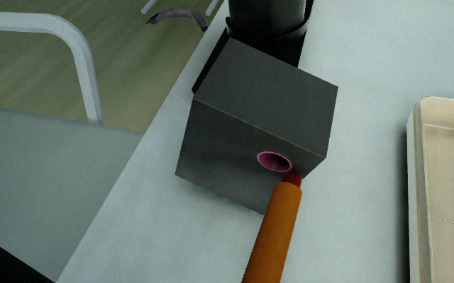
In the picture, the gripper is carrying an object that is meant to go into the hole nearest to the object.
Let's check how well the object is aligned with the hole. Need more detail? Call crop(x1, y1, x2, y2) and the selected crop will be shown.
crop(250, 143, 390, 283)
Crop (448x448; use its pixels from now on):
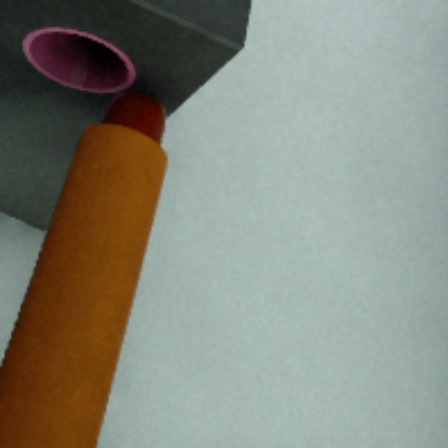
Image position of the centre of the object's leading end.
(140,103)
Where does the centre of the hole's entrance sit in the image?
(78,61)
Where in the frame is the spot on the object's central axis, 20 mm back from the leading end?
(98,238)
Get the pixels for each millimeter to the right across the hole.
8.5
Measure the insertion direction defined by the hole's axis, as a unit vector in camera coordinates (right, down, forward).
[0.33, -0.74, 0.59]
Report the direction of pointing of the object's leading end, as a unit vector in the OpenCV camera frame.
[0.38, -0.63, 0.68]
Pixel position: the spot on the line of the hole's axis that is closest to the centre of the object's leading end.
(76,68)
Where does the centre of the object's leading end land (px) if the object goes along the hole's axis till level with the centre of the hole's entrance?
(142,96)
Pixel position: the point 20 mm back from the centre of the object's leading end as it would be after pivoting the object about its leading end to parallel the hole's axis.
(103,253)
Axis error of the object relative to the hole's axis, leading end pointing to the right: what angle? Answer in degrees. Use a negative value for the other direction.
2.9
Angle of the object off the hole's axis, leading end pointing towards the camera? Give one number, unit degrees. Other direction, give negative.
-7.7
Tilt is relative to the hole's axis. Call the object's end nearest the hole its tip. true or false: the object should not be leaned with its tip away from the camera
true
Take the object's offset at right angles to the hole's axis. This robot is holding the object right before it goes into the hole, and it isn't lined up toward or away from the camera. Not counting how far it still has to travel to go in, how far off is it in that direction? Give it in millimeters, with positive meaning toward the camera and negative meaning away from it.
-4 mm
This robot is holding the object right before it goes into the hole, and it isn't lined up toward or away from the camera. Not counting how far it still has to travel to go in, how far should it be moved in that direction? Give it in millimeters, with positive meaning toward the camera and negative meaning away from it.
+4 mm
